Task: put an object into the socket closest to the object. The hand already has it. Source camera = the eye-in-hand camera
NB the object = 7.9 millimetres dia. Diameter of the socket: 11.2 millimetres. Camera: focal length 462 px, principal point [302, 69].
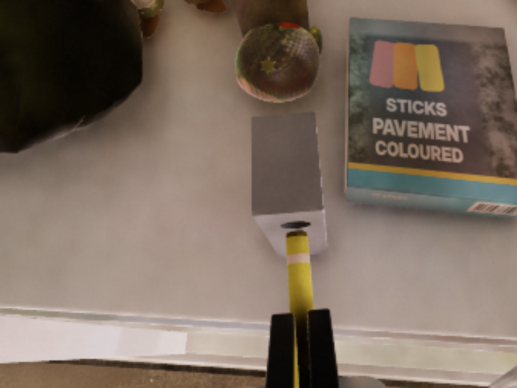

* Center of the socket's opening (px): [295, 225]
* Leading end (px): [296, 232]
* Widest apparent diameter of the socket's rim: 31 px
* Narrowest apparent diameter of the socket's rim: 7 px
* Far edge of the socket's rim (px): [295, 228]
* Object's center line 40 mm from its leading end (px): [305, 367]
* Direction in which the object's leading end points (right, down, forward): [-0.08, -0.85, 0.52]
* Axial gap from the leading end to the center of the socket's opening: 3.0 mm
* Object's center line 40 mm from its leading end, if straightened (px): [303, 367]
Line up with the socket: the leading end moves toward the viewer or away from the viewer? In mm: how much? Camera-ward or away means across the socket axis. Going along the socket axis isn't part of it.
Hard to tell from this view: probably between 0.0 mm and 11.0 mm away. A closer look or another angle would help.
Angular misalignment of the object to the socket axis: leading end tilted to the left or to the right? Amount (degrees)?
Left, 1°
